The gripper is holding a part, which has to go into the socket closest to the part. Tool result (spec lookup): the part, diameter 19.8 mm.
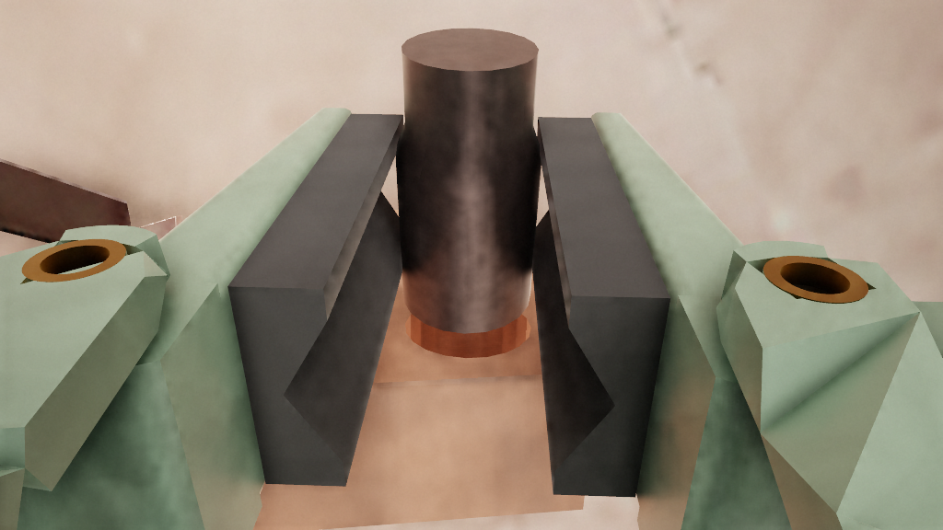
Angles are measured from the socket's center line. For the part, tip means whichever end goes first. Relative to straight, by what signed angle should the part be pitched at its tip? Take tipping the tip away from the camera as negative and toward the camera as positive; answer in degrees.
+12°
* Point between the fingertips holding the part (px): (469,190)
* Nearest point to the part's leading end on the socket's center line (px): (469,276)
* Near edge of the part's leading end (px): (465,333)
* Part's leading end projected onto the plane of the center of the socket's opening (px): (465,342)
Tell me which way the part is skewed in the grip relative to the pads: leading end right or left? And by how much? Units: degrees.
Left, 1°
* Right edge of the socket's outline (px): (530,326)
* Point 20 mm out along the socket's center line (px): (470,213)
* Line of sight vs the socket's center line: 62°
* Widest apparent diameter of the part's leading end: 128 px
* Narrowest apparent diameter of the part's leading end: 78 px
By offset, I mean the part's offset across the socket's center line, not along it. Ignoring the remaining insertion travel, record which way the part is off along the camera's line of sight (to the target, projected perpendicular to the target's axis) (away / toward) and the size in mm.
Toward, 5.7 mm
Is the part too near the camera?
Yes
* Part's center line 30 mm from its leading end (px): (469,109)
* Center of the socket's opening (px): (468,325)
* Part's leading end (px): (466,291)
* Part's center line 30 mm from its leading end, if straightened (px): (471,96)
